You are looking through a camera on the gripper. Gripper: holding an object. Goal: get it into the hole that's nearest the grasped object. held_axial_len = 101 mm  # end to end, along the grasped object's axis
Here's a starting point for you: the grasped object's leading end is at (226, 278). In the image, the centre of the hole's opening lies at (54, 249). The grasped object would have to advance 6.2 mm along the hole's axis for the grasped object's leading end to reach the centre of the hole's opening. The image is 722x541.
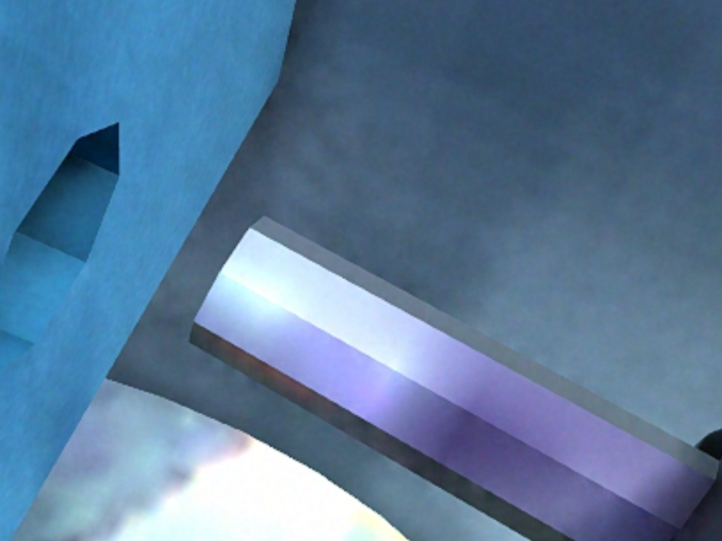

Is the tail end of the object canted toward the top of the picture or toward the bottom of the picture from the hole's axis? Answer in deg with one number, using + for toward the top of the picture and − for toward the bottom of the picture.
-5
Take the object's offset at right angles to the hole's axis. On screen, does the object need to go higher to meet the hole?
No
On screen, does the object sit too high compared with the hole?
Yes
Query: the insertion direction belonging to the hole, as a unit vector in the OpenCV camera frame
[-0.89, -0.42, -0.20]
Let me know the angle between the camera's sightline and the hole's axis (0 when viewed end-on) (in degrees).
76°
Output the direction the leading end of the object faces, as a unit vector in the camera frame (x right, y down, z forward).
[-0.85, -0.49, -0.19]
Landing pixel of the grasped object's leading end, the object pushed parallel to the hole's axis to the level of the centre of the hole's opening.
(77, 210)
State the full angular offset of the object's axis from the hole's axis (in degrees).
5°
